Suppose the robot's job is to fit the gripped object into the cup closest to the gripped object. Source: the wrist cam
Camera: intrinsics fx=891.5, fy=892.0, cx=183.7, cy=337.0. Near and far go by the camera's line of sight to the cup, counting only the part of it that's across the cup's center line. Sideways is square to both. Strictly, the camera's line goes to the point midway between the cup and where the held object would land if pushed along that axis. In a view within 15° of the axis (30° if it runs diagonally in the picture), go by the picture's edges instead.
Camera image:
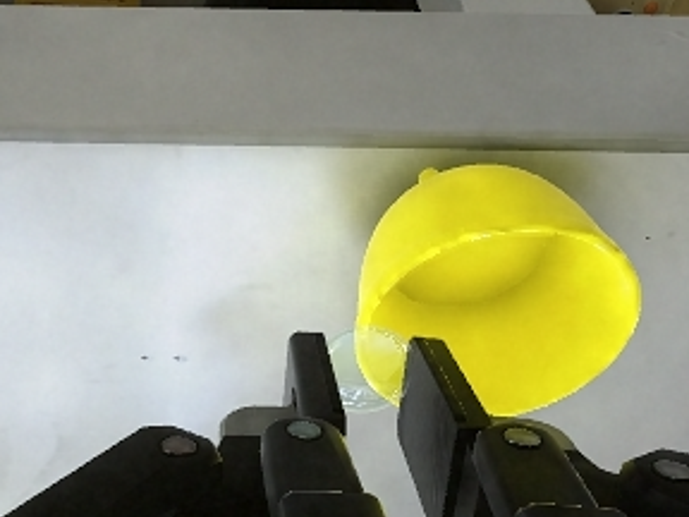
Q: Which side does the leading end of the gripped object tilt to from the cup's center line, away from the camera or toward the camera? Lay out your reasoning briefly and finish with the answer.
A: If it were straight, the gripped object would be seen about 47° from end-on
It's seen about 39° from end-on
Its tail end leans 47 - 39 = 8° toward the camera, so its leading end points away from the camera
Final answer: Away

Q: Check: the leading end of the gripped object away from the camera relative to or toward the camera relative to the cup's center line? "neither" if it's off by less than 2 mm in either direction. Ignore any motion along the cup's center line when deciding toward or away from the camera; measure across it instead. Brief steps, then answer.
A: Leading end at (361, 360), cup at (495, 334)
Gap along the axis ≈ 17.5 mm
Pushed straight in, it lands at (350, 298)
Its miss has a component of 68.6 px toward the camera
Scale that way ≈ 3.38 px/mm
Offset = 68.6 / 3.38 = 20.3 mm
Final answer: Toward

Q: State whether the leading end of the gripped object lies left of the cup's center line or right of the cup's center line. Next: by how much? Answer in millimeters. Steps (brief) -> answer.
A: Leading end at (361, 360), cup at (495, 334)
Gap along the axis ≈ 17.5 mm
Pushed straight in, it lands at (350, 298)
Its miss has a component of 131.0 px left
Scale that way ≈ 4.96 px/mm
Offset = 131.0 / 4.96 = 26.4 mm
Final answer: Left, 26.4 mm

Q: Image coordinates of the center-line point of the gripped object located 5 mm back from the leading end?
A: (364, 377)

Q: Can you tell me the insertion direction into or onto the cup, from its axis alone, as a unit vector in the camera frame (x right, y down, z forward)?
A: [0.01, -0.71, 0.71]

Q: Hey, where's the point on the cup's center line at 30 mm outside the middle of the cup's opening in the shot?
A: (532, 445)

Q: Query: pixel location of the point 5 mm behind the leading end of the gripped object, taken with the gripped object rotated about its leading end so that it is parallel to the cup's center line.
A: (364, 379)

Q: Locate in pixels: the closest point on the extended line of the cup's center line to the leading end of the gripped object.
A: (515, 396)

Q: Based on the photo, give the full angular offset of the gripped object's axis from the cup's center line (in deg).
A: 8°
